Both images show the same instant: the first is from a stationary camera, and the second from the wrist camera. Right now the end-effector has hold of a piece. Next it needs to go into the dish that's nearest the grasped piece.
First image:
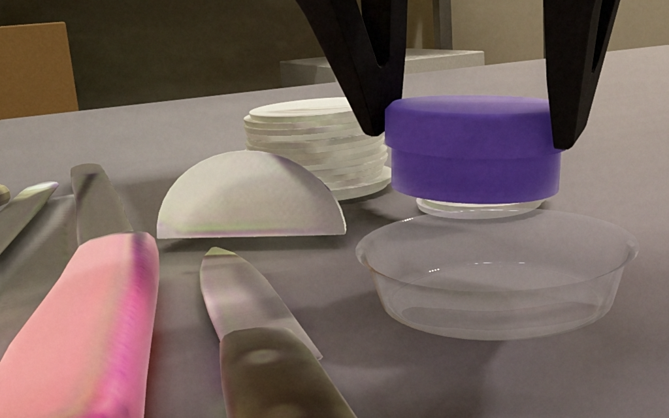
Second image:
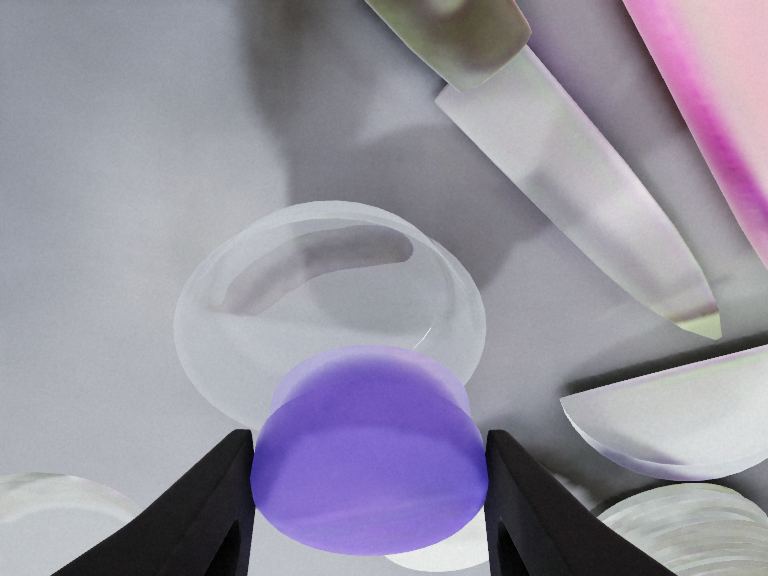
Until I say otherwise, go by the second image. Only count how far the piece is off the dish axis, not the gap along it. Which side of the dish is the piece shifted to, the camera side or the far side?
The far side, 8.5 mm.
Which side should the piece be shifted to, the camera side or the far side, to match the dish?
The camera side, 8.5 mm.
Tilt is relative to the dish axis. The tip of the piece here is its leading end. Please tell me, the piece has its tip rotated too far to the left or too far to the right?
Too far to the right.
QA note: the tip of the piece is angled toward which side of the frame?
Right
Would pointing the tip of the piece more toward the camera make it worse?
Yes
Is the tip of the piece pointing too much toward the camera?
Yes
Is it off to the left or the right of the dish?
right
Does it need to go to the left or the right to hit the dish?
left
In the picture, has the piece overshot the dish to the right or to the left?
It has overshot to the right.
